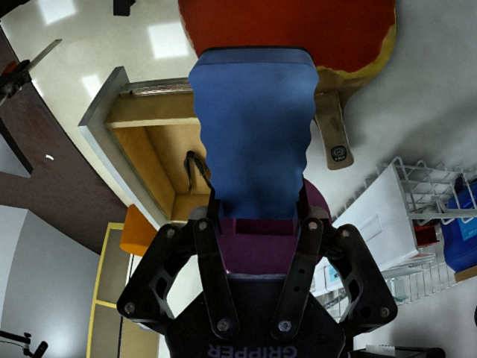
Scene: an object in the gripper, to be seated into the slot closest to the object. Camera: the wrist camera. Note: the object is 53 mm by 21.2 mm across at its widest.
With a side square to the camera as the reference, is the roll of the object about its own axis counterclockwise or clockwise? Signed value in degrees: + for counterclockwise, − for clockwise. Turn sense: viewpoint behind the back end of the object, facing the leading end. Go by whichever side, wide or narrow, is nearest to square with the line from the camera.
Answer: -3.7
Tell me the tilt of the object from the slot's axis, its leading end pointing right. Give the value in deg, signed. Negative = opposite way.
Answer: 1.2
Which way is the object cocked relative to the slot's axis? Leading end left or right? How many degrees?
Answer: Right, 1.2 degrees
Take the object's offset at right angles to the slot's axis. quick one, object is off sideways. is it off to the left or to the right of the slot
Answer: to the left
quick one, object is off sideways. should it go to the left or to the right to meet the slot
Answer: to the right
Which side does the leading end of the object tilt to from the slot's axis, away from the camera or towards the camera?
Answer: Towards
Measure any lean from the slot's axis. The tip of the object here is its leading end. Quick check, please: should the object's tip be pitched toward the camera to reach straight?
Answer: No
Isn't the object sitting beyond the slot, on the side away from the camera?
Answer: Yes
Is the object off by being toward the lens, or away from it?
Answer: Away from the lens, 2 mm.
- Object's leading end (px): [257, 206]
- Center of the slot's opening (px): [269, 220]
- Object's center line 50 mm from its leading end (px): [256, 154]
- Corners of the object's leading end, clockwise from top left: [227, 193], [290, 195], [291, 220], [223, 218]
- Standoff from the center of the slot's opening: 19 mm
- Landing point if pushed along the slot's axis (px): [257, 217]
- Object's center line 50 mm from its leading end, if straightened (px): [258, 165]
